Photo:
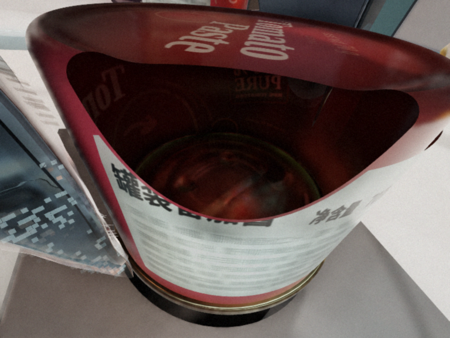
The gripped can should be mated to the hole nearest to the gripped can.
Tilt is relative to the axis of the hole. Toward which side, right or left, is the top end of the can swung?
left
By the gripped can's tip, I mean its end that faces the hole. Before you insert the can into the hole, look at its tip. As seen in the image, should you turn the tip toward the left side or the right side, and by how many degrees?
The left side, 7 degrees
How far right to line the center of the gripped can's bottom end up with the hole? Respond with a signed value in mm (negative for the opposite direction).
-0.3
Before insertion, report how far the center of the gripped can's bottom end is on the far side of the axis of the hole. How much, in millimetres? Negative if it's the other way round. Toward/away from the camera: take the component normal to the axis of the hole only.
+0.4
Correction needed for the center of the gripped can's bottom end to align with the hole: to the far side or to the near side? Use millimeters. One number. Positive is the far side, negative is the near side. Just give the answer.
-0.4
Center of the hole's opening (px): [220, 207]
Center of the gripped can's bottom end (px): [225, 196]
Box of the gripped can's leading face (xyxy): [117, 140, 327, 316]
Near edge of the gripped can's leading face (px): [188, 310]
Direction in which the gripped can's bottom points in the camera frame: [-0.09, 0.74, 0.67]
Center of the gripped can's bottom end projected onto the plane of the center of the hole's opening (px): [222, 206]
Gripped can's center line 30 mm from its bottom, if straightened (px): [260, 89]
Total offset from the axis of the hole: 0.5 mm
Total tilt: 7 degrees
